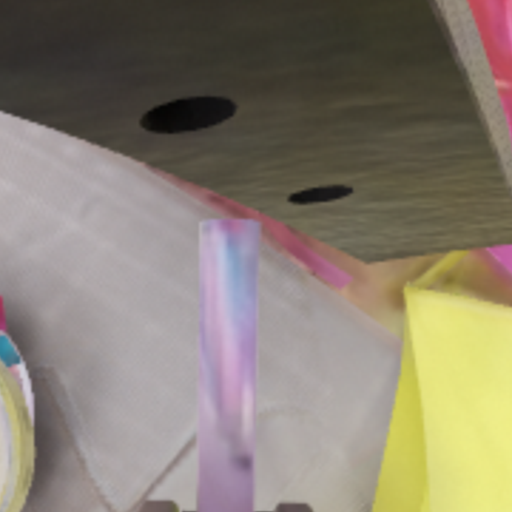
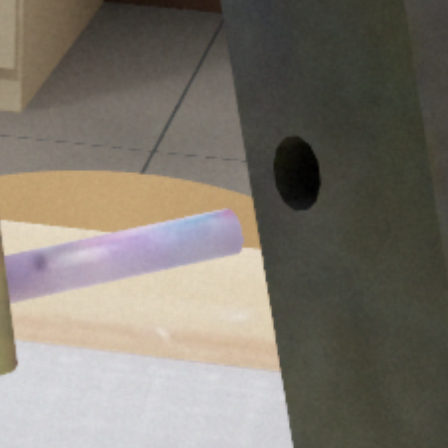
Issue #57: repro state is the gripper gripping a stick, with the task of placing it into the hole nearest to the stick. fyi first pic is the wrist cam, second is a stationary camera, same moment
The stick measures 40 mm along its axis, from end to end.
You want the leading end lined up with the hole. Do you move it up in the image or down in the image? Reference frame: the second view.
Up
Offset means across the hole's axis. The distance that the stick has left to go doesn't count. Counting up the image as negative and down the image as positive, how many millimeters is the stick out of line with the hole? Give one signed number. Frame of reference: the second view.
+5.0 mm
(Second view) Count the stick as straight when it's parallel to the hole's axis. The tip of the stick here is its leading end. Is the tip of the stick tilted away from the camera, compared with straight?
No
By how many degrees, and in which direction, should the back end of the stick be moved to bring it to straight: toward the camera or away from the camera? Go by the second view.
10.4°, toward the camera
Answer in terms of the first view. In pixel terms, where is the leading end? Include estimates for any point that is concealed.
(229, 221)
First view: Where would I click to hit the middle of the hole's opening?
(188, 115)
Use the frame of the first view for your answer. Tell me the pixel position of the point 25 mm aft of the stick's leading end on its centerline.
(226, 468)
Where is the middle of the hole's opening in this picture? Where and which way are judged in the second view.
(296, 173)
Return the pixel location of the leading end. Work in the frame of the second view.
(233, 231)
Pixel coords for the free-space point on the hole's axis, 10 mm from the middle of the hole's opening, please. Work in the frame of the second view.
(225, 188)
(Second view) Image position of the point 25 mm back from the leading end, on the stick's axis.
(27, 276)
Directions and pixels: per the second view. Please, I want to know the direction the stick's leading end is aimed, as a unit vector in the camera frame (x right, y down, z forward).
[0.92, -0.20, 0.34]
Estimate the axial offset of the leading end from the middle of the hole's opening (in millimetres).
10.3 mm
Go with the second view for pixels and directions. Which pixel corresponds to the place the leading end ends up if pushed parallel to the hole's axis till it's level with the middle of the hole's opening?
(305, 215)
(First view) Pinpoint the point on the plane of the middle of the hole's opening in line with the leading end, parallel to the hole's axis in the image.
(215, 126)
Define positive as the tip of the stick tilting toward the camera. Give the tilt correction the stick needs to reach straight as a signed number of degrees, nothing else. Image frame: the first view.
-5.1
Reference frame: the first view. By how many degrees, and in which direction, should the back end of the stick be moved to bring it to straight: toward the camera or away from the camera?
5.1°, toward the camera
